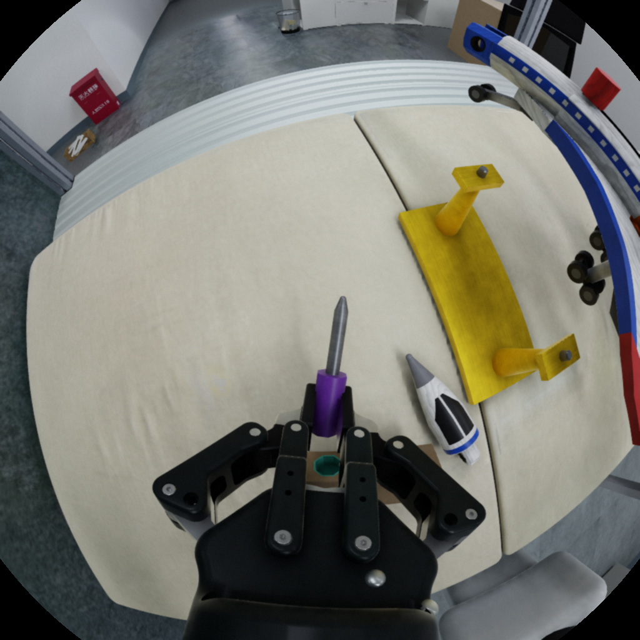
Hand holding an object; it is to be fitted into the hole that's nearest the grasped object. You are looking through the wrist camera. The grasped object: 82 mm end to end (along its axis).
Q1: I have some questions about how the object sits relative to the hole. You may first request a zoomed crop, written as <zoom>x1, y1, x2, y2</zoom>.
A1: <zoom>220, 320, 430, 530</zoom>
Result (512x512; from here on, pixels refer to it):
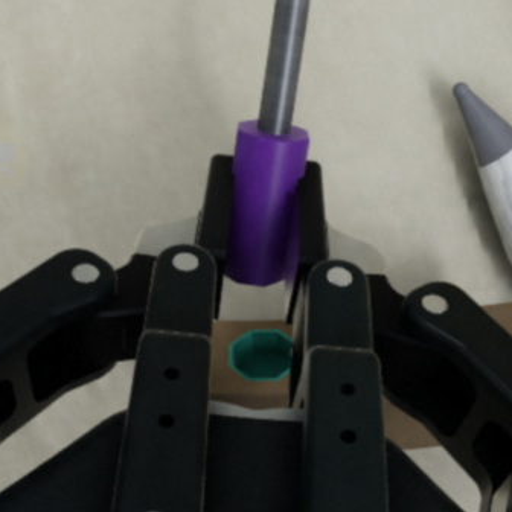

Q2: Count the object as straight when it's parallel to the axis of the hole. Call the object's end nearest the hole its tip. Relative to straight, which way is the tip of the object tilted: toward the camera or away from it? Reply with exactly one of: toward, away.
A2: toward

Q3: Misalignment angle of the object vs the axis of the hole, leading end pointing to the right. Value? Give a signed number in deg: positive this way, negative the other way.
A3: -11

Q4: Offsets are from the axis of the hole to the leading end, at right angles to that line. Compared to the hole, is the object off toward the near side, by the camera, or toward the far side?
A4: Toward the near side, 2.4 mm.

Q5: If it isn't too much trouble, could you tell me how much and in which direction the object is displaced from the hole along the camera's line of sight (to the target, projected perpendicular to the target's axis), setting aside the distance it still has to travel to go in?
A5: 2.4 mm toward the camera
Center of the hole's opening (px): (263,354)
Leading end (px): (251,269)
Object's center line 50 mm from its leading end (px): (281,80)
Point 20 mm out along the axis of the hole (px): (261,307)
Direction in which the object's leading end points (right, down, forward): [-0.13, 0.99, 0.09]
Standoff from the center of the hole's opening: 36.7 mm
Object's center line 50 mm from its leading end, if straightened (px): (241,96)
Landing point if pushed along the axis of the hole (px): (257,361)
